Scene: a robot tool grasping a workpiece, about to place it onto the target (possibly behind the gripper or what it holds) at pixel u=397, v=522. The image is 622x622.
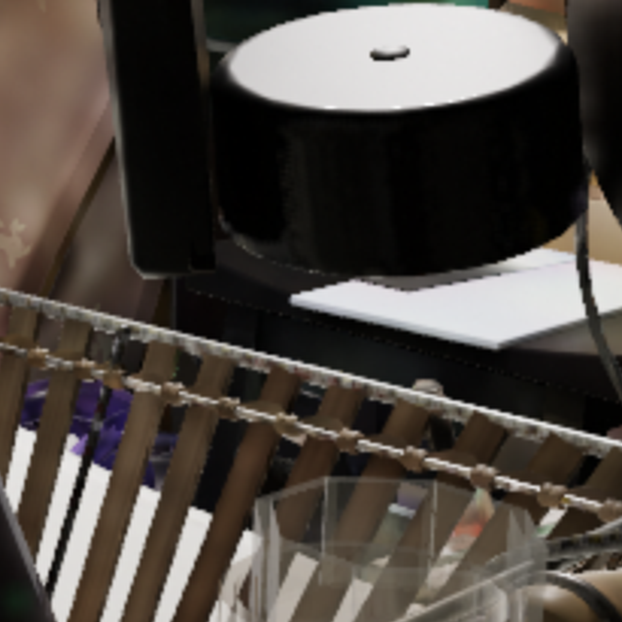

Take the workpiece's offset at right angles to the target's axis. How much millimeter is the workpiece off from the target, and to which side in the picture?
1.3 mm to the left
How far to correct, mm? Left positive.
-1.3 mm
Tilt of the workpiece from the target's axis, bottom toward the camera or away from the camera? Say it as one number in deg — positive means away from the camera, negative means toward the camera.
10
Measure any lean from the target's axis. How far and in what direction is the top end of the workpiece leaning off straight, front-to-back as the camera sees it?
10° toward the camera
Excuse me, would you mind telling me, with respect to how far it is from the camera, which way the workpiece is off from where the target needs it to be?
Too far from the camera
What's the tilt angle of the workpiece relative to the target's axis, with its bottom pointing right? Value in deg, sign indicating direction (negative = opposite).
5
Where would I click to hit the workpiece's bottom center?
(399, 205)
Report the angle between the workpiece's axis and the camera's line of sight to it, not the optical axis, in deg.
68 deg
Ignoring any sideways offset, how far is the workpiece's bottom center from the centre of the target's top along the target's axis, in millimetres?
26.7 mm
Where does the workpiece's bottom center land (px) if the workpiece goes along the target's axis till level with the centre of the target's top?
(382, 510)
